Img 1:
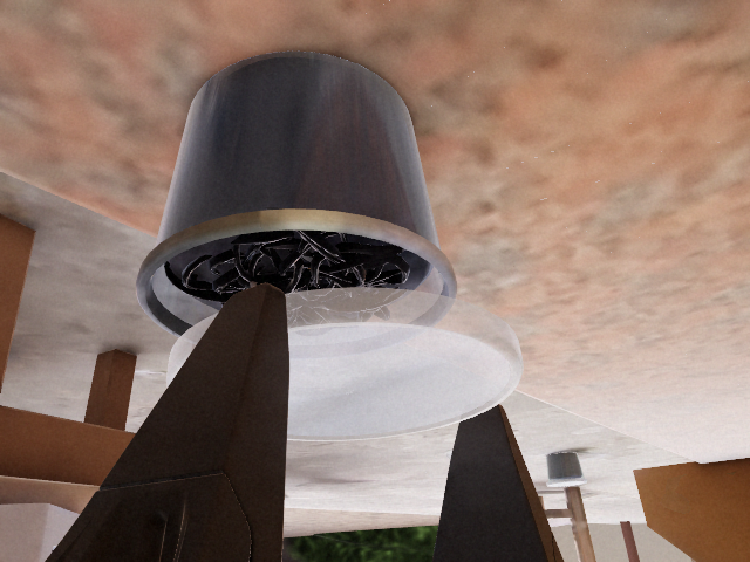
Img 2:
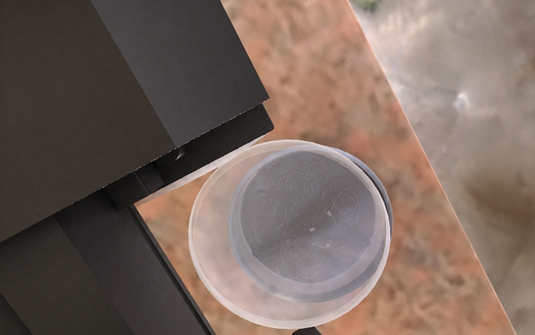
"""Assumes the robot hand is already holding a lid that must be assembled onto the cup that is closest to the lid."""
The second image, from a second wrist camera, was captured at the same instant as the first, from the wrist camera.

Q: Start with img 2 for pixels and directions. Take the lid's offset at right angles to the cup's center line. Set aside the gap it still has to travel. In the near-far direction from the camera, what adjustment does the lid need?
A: Move it farther from the camera.

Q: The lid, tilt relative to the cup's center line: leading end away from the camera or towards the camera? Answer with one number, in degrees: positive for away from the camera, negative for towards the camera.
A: -3

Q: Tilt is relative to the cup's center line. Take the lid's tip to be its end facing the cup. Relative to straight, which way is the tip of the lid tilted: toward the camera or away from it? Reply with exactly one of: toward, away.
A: toward

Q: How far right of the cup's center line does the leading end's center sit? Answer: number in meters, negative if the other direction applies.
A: -0.0101

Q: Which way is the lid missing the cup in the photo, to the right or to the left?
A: It's missing it to the left.

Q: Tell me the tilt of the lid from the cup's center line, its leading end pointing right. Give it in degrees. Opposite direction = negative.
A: 1

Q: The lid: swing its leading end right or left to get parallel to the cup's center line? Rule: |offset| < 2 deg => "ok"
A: ok
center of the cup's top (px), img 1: (302, 309)
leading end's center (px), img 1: (347, 371)
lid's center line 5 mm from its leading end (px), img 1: (348, 390)
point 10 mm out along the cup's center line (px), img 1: (302, 346)
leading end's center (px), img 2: (287, 236)
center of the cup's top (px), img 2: (309, 228)
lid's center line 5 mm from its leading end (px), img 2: (287, 241)
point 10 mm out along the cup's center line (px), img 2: (311, 236)
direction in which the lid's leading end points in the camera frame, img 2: [0.05, -0.22, 0.97]
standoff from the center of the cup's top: 0.0168 m
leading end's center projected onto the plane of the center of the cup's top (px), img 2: (286, 222)
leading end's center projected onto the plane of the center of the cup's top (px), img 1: (345, 308)
